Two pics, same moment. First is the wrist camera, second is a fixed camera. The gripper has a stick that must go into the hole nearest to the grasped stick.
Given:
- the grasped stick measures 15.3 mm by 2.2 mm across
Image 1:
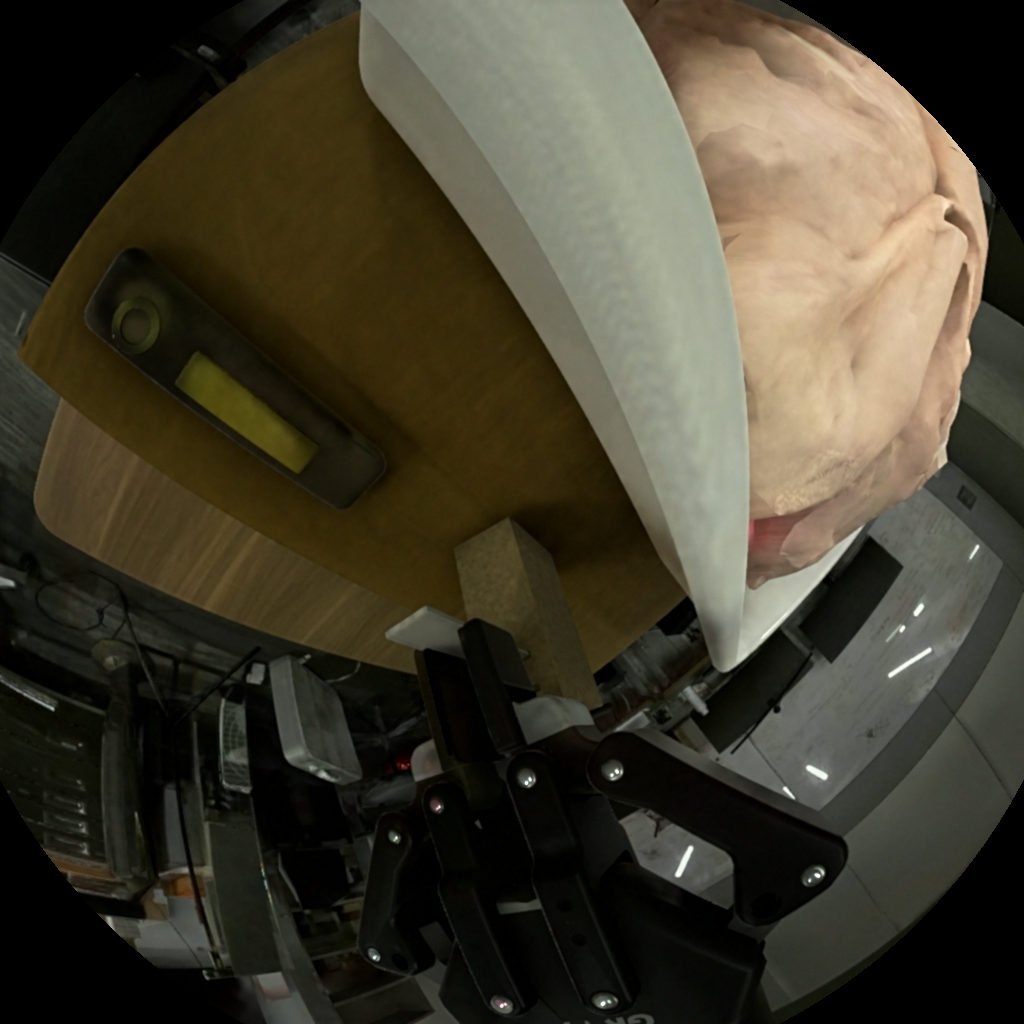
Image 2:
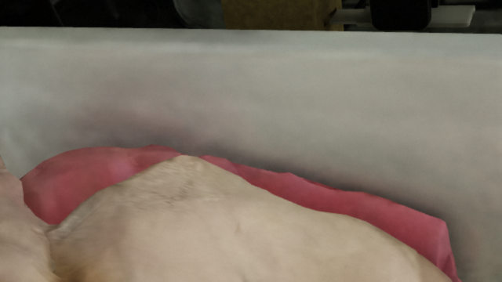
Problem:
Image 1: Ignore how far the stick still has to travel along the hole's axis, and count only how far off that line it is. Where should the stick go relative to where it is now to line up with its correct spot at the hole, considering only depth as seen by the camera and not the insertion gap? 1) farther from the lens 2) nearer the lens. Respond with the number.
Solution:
1
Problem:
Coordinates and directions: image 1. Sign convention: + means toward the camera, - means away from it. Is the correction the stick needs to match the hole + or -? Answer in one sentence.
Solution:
The correction is -.
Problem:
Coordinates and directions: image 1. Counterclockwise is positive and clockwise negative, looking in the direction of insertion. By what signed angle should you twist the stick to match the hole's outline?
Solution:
-7°
